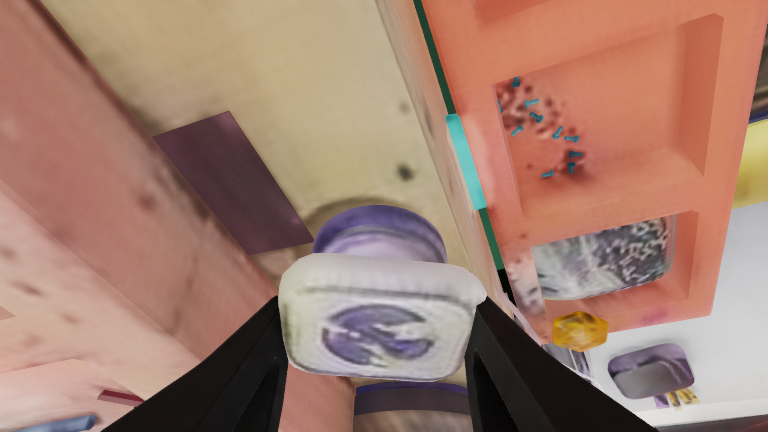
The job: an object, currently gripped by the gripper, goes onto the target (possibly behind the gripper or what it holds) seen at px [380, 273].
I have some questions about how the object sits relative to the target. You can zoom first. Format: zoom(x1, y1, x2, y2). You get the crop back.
zoom(250, 162, 520, 432)
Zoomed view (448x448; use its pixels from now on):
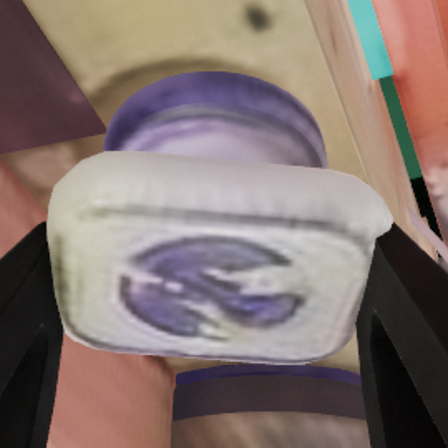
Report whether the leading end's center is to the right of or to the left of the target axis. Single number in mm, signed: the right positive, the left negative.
-0.1
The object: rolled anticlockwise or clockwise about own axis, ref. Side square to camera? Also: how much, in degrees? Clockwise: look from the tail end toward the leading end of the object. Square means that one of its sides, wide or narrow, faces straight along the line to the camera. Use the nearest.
6° clockwise
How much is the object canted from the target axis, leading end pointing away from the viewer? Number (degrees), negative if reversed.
1
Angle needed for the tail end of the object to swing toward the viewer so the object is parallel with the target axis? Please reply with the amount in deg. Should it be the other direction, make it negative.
-1
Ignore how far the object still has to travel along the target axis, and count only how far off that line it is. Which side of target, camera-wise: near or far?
Far.
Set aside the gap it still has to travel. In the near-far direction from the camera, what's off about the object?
It's too far from the camera.
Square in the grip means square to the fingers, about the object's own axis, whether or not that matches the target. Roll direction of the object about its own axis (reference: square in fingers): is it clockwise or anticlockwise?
Clockwise
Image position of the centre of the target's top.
(215, 184)
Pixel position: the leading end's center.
(214, 236)
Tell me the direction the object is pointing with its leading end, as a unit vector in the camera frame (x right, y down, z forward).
[0.01, -0.67, 0.74]
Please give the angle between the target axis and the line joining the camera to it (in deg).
51
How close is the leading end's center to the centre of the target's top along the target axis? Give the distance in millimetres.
7.1 mm
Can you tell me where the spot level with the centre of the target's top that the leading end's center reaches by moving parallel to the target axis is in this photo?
(214, 199)
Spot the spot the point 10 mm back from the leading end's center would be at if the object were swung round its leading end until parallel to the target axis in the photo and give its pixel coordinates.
(213, 294)
